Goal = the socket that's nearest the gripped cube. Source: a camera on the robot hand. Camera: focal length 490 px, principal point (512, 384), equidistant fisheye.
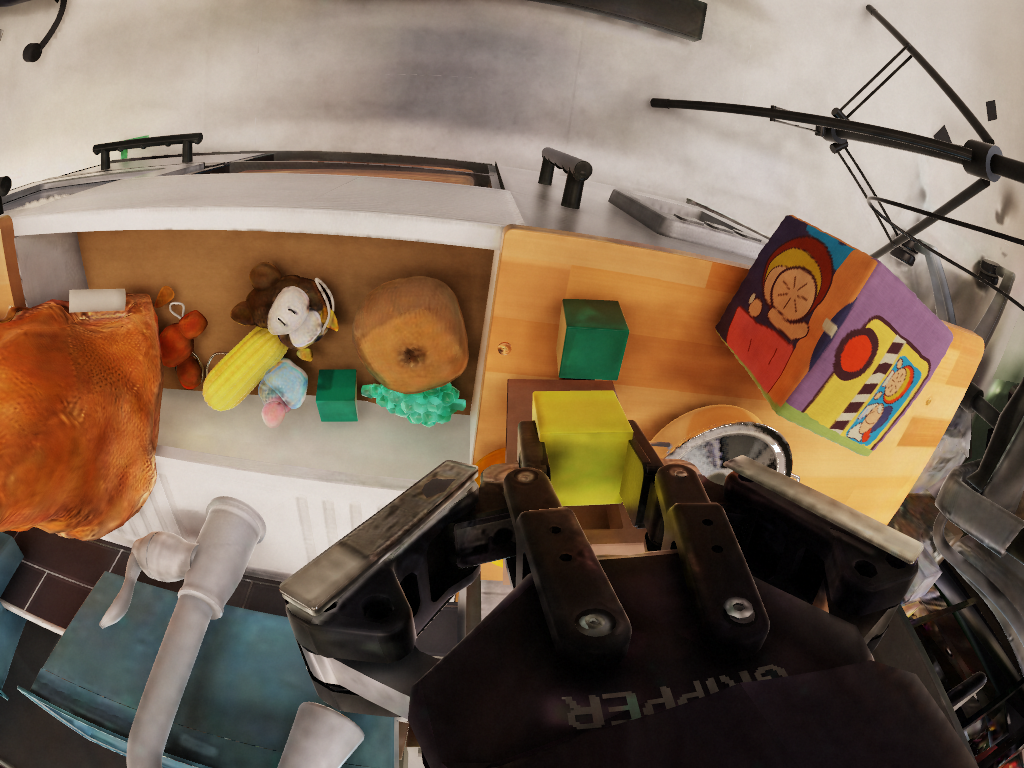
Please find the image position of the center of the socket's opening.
(571, 496)
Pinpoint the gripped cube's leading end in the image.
(574, 480)
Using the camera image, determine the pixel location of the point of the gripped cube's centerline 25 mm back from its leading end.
(579, 421)
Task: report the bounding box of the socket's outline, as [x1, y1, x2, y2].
[524, 467, 623, 529]
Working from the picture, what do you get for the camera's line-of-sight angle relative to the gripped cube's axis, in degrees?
53.0°
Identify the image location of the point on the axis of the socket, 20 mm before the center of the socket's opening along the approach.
(576, 455)
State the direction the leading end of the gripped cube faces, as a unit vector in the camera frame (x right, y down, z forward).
[-0.01, 0.90, 0.44]
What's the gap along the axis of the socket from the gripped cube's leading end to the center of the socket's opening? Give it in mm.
8.1 mm
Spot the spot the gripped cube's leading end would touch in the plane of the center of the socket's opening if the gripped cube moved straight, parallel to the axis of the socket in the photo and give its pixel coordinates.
(572, 496)
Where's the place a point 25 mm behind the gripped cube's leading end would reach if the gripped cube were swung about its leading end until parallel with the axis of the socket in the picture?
(580, 424)
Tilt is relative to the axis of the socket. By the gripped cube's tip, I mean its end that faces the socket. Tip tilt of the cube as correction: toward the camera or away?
As correction, the tip should be tilted 4.3° away from the camera.
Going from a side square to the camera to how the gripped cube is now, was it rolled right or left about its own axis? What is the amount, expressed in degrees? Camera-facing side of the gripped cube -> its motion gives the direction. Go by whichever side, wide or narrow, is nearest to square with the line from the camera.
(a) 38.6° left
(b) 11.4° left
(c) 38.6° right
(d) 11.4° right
d
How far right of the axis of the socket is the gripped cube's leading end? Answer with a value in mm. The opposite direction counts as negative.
0.3
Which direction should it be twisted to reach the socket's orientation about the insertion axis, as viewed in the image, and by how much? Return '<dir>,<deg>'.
clockwise,2.3
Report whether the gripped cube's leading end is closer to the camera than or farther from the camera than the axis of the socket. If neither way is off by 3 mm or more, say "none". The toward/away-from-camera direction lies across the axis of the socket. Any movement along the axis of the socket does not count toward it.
none
